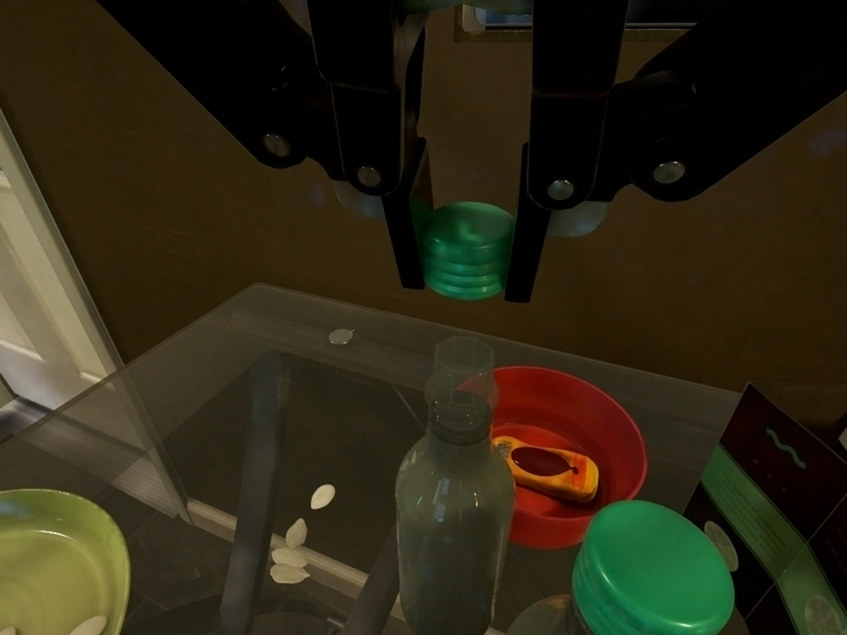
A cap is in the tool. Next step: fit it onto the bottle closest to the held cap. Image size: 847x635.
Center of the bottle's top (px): [464, 353]
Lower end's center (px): [466, 273]
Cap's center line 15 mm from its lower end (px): [469, 228]
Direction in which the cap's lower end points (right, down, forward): [0.02, 0.75, 0.66]
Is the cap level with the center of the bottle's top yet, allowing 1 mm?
No
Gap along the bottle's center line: 27.4 mm
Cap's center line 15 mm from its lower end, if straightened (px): [470, 224]
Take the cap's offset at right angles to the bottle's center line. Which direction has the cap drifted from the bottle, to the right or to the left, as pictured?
It has drifted to the left.
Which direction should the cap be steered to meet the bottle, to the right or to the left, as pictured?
It should be steered to the right.
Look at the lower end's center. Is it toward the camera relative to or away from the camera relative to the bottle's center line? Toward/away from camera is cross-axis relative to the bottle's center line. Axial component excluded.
Away
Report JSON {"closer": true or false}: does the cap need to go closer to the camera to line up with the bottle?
{"closer": true}
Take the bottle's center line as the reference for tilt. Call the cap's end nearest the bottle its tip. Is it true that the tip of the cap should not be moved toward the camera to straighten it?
No
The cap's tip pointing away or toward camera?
away
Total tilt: 8°
